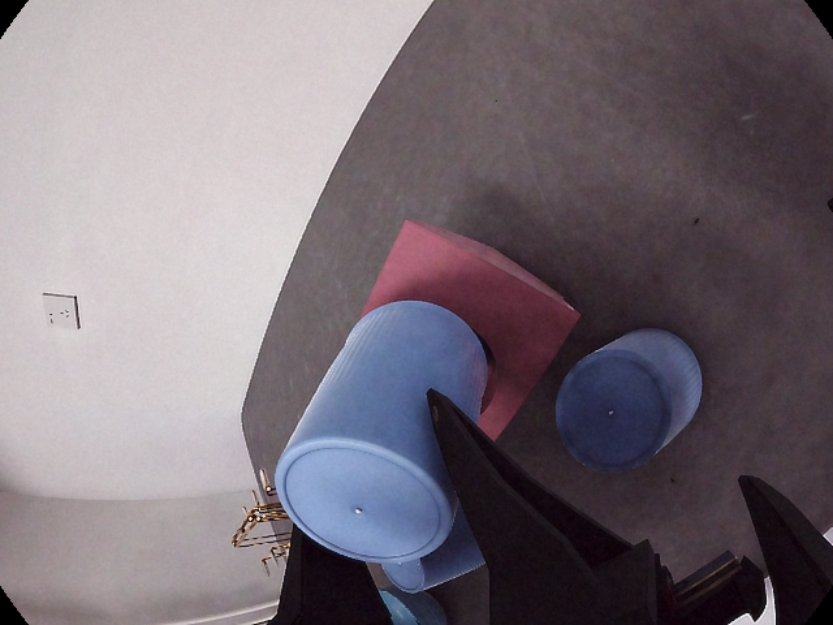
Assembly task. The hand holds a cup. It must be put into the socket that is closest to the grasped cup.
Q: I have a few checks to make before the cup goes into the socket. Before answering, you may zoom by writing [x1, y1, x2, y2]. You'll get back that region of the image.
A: [180, 160, 570, 550]
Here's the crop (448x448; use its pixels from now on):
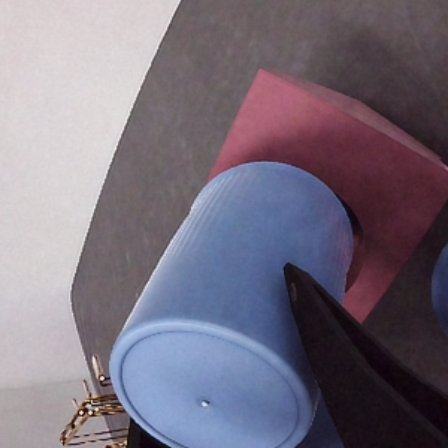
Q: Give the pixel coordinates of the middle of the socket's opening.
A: [289, 250]
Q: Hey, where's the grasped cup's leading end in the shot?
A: [268, 244]
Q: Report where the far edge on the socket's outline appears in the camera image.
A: [269, 308]
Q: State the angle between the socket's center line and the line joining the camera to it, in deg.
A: 26
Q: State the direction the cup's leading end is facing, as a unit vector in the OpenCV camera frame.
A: [0.15, -0.24, 0.96]
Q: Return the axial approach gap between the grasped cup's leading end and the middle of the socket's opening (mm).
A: 28.2
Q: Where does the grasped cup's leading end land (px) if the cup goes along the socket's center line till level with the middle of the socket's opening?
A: [276, 223]
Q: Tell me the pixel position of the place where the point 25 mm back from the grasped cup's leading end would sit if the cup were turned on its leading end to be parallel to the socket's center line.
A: [258, 267]
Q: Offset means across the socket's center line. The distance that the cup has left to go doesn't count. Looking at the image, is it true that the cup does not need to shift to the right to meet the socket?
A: No
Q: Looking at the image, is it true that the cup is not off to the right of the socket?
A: Yes
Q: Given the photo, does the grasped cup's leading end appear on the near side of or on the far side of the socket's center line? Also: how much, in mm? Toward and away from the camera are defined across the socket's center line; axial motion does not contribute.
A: 13.4 mm to the near side
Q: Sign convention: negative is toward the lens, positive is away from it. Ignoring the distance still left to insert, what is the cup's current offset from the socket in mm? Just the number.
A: -13.4
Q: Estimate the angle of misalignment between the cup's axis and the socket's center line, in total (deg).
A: 1
